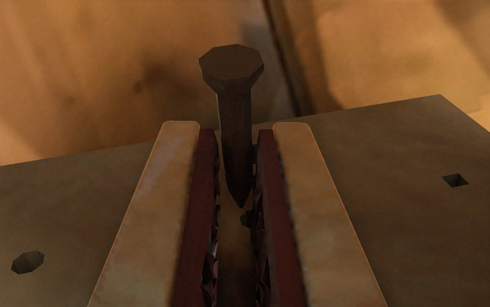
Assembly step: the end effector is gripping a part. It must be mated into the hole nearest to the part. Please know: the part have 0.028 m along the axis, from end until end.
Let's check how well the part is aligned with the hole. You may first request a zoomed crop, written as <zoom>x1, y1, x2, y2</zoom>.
<zoom>100, 0, 360, 260</zoom>
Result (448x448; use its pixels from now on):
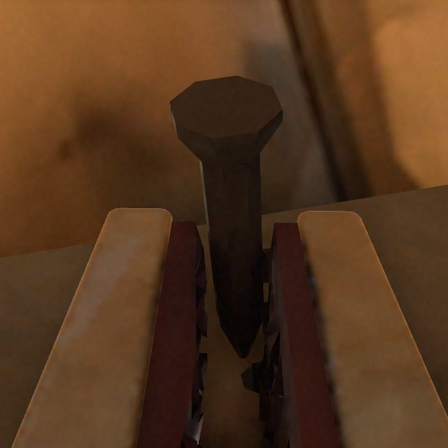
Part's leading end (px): (243, 354)
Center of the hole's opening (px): (266, 376)
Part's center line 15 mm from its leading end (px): (234, 236)
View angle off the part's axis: 41°
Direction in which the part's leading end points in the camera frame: [0.04, 0.73, 0.68]
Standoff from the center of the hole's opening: 3.6 mm
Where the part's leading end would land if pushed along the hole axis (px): (245, 383)
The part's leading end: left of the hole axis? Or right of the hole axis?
Left
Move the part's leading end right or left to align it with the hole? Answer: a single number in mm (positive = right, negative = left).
2.1
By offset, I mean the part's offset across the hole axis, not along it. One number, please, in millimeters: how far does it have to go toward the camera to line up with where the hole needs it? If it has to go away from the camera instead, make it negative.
-0.7 mm
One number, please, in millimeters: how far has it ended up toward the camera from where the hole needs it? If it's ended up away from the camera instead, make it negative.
+0.7 mm
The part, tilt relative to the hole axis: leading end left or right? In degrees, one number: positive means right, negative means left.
-1
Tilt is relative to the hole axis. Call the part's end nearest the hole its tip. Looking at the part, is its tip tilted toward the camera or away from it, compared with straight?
away
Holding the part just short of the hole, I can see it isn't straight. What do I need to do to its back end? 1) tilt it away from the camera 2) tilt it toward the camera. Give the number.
1
